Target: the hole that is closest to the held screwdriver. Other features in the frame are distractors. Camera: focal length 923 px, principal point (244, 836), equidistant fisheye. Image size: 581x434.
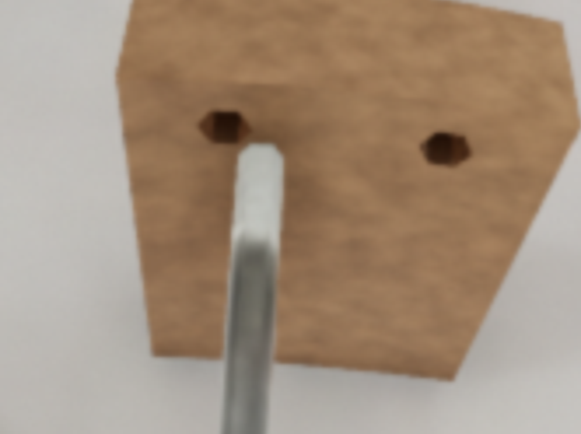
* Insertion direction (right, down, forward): [0.06, -1.00, 0.01]
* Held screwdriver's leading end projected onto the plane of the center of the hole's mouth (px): (261, 146)
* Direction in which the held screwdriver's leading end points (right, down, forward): [0.06, -1.00, 0.03]
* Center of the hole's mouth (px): (224, 127)
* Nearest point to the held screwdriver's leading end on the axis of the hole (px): (223, 136)
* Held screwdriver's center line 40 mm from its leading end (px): (245, 379)
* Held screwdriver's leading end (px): (261, 156)
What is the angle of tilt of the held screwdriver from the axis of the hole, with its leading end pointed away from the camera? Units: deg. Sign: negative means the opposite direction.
1
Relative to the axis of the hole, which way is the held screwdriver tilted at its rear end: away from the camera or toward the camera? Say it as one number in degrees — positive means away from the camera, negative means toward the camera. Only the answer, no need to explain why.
-1
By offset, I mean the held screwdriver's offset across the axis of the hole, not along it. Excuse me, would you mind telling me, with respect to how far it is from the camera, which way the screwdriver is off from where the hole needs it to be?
Too far from the camera
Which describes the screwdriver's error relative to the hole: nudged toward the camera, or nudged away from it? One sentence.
It's nudged away from the camera.
